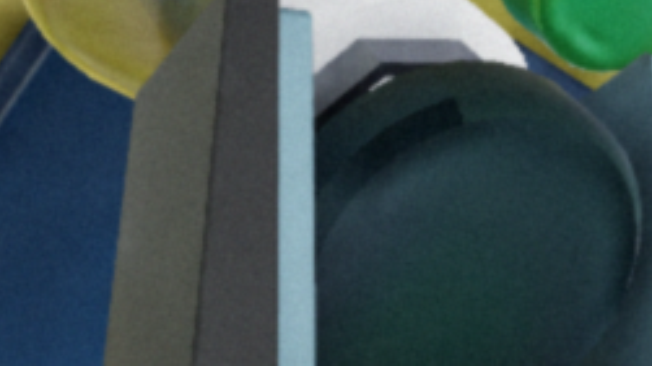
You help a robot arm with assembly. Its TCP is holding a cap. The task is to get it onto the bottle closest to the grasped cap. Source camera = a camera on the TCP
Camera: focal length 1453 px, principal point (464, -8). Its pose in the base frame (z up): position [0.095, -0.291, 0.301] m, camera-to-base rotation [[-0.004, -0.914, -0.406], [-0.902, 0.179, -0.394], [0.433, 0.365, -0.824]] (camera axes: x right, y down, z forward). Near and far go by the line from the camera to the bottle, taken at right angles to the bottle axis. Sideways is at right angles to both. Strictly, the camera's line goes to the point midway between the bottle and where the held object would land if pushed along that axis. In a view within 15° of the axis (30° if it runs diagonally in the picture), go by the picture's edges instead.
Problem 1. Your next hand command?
Tilt the cap's back end 6 degrees away from the viewer, pivoting on its leading end. Then slide it straight on.
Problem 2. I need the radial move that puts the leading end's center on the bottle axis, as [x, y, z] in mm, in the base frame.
[0.2, 0.0, 0.0]
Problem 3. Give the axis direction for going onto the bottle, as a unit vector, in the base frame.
[0.00, 0.00, -1.00]
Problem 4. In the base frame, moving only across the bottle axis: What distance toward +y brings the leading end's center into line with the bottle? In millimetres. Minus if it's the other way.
0
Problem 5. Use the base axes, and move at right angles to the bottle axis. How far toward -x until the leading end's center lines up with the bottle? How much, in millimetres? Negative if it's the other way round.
0
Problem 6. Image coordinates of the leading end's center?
(439, 229)
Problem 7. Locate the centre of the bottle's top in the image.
(408, 189)
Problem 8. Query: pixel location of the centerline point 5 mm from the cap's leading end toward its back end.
(460, 255)
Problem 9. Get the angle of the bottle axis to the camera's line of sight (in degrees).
38 degrees
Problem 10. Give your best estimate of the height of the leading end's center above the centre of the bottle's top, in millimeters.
7 mm
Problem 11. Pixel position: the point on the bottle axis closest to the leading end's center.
(439, 227)
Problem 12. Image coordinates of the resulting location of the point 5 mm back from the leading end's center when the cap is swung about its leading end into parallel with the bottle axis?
(464, 259)
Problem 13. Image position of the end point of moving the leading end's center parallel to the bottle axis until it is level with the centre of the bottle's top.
(408, 191)
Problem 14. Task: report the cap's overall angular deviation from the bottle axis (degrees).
6 degrees
